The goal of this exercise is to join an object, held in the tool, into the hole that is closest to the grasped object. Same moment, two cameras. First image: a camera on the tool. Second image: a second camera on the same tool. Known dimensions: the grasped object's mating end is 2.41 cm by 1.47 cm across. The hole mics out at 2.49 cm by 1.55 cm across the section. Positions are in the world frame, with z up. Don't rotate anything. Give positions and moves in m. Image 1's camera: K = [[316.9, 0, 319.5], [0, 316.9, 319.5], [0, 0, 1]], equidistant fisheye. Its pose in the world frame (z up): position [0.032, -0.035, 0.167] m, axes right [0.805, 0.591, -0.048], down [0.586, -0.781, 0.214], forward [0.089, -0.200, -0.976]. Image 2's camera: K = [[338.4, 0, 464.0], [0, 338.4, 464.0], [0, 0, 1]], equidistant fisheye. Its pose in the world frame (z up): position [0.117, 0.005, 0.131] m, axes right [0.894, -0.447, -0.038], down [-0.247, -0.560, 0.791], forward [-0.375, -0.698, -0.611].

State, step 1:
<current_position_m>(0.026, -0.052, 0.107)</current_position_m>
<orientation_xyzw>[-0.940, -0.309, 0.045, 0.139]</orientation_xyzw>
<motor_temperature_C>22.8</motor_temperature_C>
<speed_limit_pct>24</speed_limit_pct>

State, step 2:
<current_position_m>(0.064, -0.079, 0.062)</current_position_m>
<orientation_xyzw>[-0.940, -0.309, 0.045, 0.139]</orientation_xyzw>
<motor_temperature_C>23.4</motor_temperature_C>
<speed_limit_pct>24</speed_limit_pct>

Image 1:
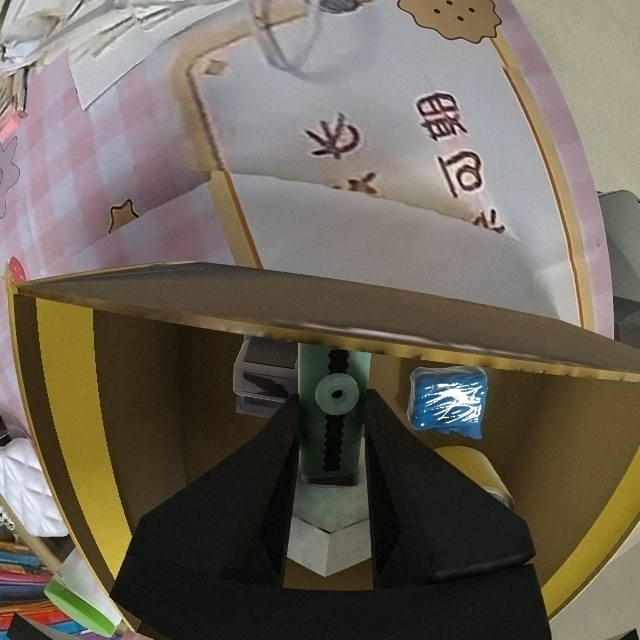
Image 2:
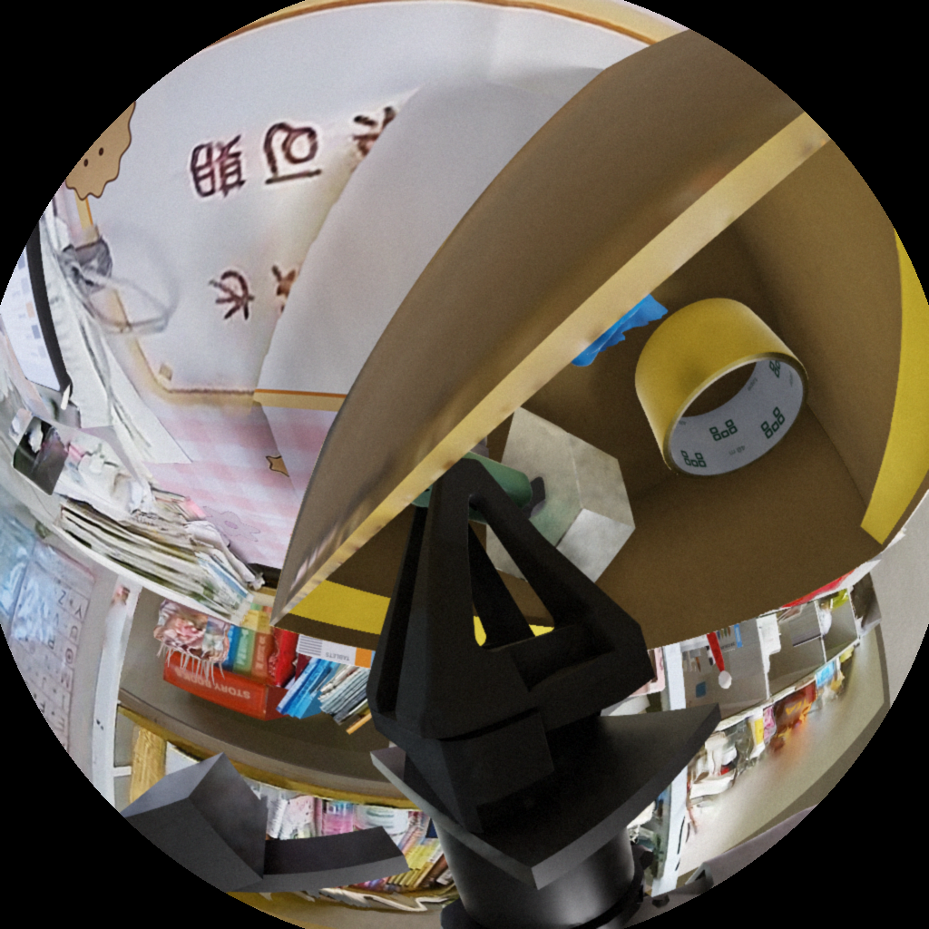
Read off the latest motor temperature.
23.4 C

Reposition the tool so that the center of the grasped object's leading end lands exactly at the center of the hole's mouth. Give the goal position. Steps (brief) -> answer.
Now at (0.064, -0.079, 0.062)
Move by (0.003, -0.001, 0.000)
x: 0.064 + 0.003 = 0.067
y: -0.079 - 0.001 = -0.080
z: 0.062 + 0.000 = 0.062
=> (0.067, -0.080, 0.062)
